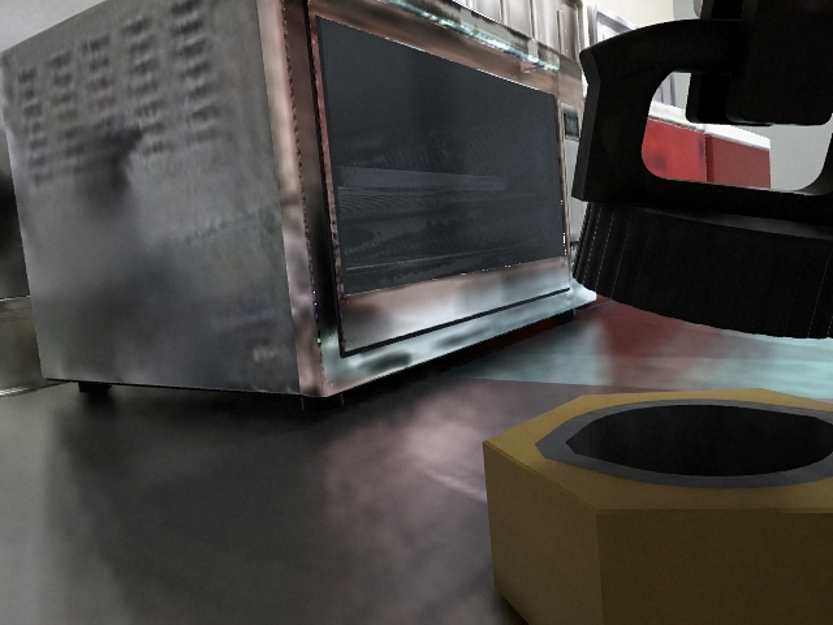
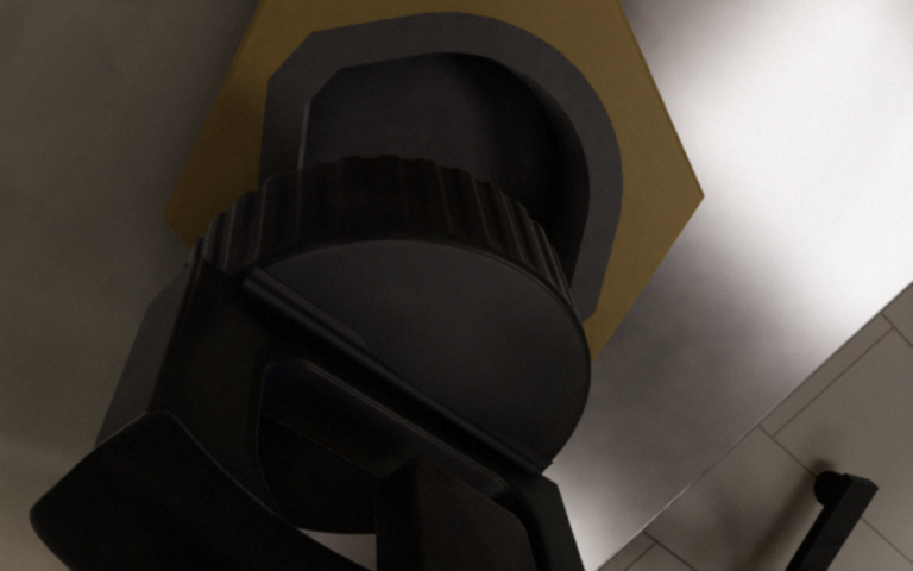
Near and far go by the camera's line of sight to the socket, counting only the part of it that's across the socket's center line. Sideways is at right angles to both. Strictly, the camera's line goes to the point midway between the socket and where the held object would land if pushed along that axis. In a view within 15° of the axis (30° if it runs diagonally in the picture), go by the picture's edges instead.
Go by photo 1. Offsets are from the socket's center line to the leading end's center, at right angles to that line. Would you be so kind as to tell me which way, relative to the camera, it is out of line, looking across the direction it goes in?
Toward the camera

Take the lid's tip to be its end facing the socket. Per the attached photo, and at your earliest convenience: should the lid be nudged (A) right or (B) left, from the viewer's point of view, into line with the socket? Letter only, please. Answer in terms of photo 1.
B

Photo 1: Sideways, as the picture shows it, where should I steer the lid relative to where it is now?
Further left

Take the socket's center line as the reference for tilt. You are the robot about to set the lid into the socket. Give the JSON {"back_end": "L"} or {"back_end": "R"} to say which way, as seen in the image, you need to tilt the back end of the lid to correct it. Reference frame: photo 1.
{"back_end": "L"}

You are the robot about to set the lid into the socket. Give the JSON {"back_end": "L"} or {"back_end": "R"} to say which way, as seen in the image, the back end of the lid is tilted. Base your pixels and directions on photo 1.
{"back_end": "R"}

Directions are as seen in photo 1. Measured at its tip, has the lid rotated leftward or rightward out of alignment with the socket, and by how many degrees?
Leftward, 15°

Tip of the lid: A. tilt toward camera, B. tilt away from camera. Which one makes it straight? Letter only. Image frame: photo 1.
A

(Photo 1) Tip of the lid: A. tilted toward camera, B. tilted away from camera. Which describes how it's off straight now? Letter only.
B
